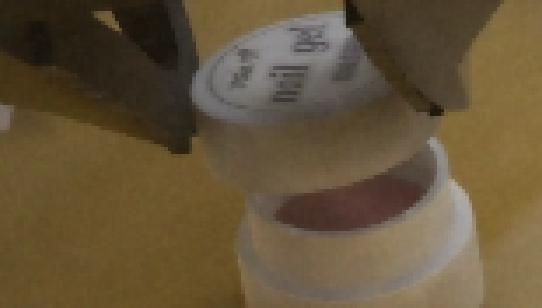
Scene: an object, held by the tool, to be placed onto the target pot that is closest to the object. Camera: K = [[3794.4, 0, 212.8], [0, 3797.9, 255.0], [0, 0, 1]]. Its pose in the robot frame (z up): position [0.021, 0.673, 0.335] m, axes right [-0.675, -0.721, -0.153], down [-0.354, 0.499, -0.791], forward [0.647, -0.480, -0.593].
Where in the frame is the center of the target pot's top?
(345, 175)
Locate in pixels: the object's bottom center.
(323, 135)
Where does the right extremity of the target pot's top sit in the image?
(448, 158)
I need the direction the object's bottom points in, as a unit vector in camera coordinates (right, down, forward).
[0.21, 0.86, 0.46]
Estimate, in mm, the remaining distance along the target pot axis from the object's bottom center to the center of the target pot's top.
8 mm
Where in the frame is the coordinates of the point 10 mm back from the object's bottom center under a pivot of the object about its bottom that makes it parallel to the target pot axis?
(313, 75)
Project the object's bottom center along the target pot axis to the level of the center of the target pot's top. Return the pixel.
(331, 182)
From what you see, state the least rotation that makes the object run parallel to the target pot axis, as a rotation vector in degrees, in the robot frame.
[-3, -9, 0]
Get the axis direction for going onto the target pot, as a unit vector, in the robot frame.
[0.00, 0.00, -1.00]
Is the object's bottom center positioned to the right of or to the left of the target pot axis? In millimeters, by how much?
Left, 2 mm
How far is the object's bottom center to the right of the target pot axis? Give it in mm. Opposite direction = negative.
-2
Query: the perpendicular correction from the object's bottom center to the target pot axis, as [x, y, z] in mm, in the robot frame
[-0.4, -2.5, 0.0]
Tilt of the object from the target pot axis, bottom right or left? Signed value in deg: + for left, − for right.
-3
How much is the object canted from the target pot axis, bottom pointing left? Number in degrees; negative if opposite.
-3
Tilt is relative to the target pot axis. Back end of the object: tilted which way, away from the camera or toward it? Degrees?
Away from the camera, 9°
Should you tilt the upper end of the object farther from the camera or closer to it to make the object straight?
closer
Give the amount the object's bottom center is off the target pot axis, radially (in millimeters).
2 mm
